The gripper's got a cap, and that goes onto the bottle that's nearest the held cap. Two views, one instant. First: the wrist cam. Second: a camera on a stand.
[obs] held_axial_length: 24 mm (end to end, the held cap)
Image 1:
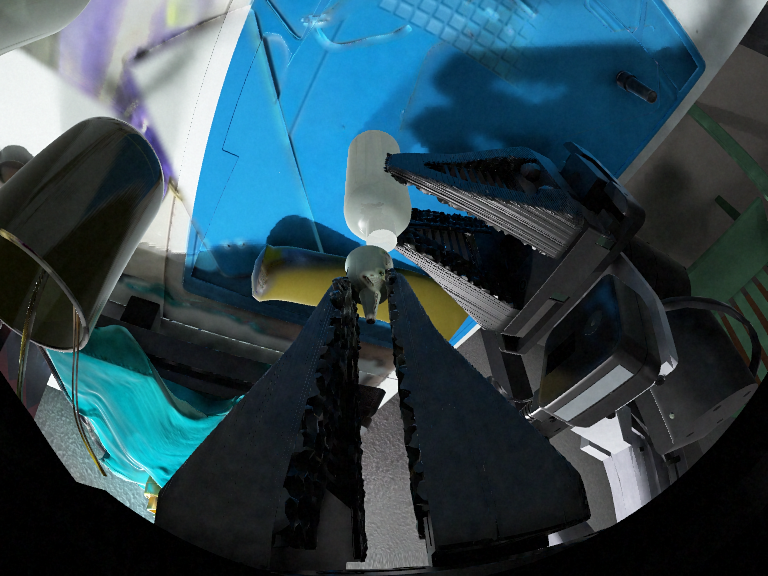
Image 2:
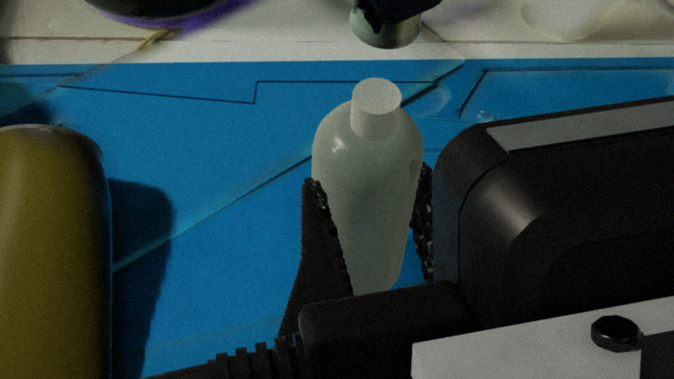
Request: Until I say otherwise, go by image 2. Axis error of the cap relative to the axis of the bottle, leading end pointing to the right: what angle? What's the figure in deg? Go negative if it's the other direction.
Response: -3
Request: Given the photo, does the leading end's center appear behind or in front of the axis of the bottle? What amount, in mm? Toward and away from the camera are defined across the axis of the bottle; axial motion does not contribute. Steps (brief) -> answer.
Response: Image 2: leading end at (384, 25), bottle at (376, 95)
Image 1: leading end at (369, 264), bottle at (381, 241)
Let g be the gap along the axis, d the offset away from image 2's camera, and s the offset to the right in image 2
s ≈ 0.0 mm
In image 2 it looks 14.6 mm out along the axis: 0.67 g + 0.74 d = 14.6
In image 1 it looks 6.7 mm out along the axis: 0.63 g - 0.5 d - 0.59 s = 6.7
Solving: g = 15.3 mm, d = 5.9 mm
Final answer: Behind, 5.9 mm
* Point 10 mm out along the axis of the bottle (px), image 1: (383, 260)
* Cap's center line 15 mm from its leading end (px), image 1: (369, 298)
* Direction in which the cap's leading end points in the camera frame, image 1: [-0.04, -0.68, 0.73]
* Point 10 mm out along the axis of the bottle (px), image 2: (380, 63)
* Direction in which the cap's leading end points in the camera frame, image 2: [-0.08, 0.61, 0.79]
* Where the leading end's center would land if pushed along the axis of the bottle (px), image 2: (378, 76)
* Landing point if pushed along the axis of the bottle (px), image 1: (368, 234)
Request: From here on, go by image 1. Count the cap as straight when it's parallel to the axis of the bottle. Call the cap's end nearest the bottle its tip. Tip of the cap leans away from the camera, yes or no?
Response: Yes
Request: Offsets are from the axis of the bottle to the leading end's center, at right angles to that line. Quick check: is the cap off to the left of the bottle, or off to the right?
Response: It's off to the left.
